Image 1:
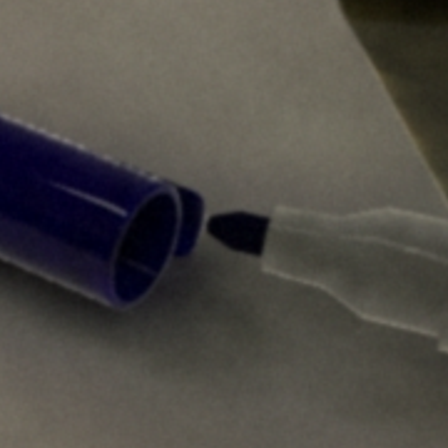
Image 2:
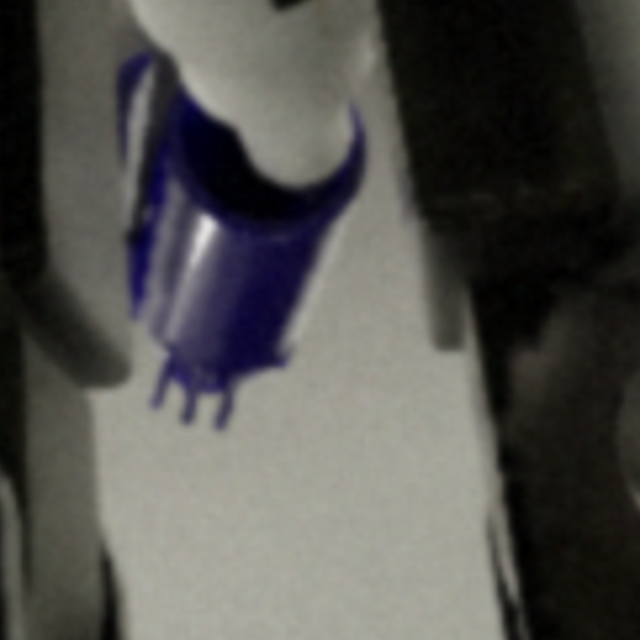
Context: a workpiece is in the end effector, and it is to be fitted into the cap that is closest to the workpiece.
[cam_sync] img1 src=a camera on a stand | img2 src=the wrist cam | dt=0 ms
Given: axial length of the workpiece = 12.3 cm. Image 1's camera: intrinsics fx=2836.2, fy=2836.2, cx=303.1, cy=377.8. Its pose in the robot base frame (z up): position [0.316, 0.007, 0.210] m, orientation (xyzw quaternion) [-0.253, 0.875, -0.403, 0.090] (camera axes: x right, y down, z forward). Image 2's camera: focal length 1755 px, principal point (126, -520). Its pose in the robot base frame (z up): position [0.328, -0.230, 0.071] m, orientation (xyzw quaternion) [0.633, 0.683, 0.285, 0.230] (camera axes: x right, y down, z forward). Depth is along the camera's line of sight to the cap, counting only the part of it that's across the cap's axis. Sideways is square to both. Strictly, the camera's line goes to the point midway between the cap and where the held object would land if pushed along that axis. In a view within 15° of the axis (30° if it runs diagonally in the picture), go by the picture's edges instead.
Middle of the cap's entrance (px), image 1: (145, 247)
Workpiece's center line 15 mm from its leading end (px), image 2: (283, 76)
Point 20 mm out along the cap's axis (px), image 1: (296, 311)
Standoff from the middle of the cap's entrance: 8 mm
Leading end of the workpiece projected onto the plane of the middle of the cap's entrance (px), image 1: (141, 196)
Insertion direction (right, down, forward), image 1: [-0.86, -0.37, 0.36]
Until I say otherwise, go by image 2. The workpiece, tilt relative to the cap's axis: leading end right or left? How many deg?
15° right
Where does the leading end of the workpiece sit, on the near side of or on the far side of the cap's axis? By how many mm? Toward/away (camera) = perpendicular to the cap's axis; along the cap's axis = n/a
7 mm to the near side
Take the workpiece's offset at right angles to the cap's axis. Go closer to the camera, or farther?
Farther.
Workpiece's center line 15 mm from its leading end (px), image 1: (336, 253)
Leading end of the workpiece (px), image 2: (310, 186)
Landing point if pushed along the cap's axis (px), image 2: (291, 239)
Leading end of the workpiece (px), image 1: (205, 223)
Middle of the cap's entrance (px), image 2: (266, 136)
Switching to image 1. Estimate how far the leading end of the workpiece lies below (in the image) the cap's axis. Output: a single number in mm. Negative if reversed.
-5
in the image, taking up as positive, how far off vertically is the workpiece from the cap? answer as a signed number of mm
+5 mm
